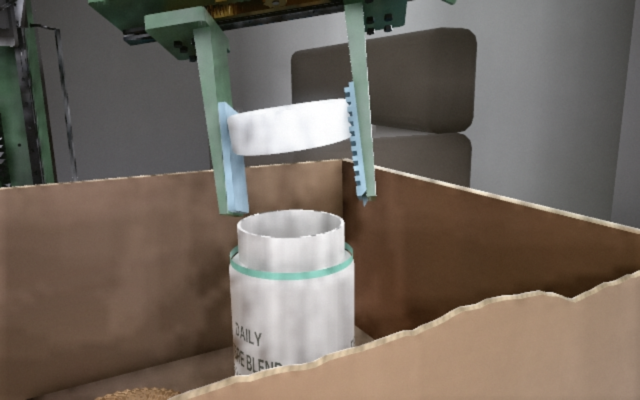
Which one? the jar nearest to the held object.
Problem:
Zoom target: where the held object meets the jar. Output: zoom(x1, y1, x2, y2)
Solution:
zoom(190, 50, 400, 260)
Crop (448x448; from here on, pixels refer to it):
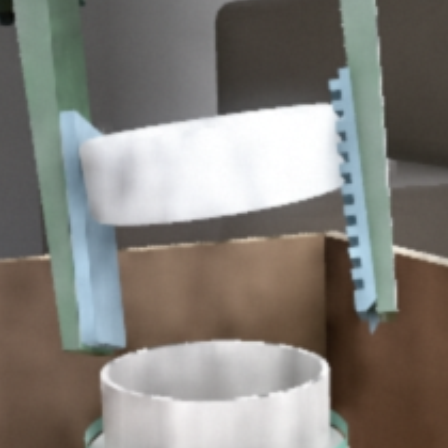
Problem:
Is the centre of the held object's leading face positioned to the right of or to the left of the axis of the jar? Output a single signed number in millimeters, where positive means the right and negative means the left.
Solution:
1.8
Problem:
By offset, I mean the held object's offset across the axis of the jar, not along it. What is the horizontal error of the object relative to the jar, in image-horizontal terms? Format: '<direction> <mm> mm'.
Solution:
right 1.8 mm
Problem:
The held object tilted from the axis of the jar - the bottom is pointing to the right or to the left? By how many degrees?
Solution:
Right, 7.4°
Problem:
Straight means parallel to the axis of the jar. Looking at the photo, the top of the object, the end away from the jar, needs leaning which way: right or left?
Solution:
right
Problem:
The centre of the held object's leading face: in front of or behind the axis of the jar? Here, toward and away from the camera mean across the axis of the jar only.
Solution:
Behind
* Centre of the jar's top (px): [215, 368]
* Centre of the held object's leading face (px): [220, 201]
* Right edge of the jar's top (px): [329, 364]
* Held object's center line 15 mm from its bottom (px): [208, 125]
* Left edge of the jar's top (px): [100, 371]
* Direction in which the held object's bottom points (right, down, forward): [0.14, 0.97, 0.22]
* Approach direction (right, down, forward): [0.01, 0.97, 0.22]
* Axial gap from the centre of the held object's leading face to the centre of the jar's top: 29.5 mm
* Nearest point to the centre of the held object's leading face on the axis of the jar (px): [211, 212]
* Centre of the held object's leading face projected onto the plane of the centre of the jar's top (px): [223, 346]
